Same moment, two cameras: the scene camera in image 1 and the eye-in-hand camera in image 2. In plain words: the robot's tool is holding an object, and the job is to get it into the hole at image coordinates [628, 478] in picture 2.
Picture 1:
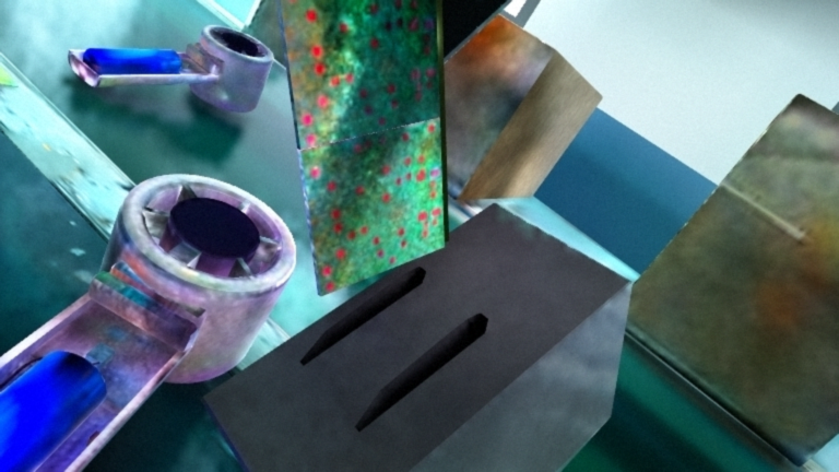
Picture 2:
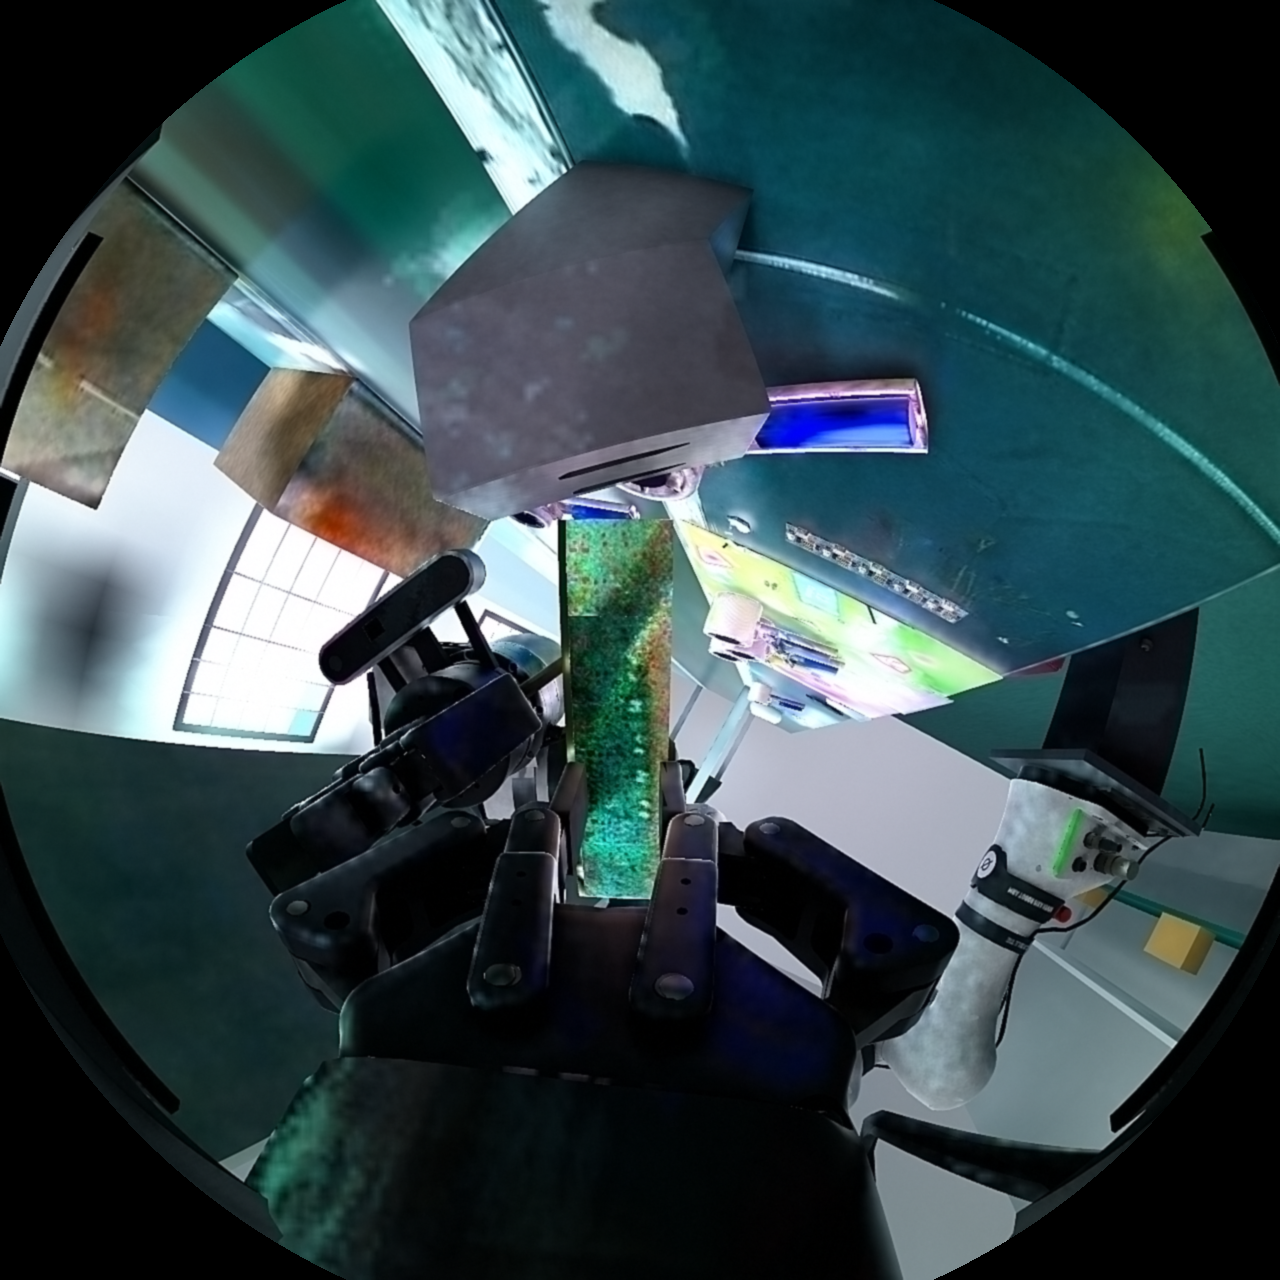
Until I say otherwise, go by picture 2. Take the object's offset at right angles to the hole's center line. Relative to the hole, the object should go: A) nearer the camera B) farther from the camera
B
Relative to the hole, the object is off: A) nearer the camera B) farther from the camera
A
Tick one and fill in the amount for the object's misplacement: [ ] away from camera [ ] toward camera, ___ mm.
Toward camera, 2.6 mm
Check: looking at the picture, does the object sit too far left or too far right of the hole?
Too far left
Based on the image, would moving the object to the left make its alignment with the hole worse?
Yes
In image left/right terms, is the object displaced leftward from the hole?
Yes
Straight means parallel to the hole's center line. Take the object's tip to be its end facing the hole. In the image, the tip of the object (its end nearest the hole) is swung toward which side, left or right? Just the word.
right
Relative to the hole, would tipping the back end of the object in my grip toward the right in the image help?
Yes
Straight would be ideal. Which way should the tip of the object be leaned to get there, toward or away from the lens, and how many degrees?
Away from the lens, 11°
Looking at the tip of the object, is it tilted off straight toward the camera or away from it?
Toward
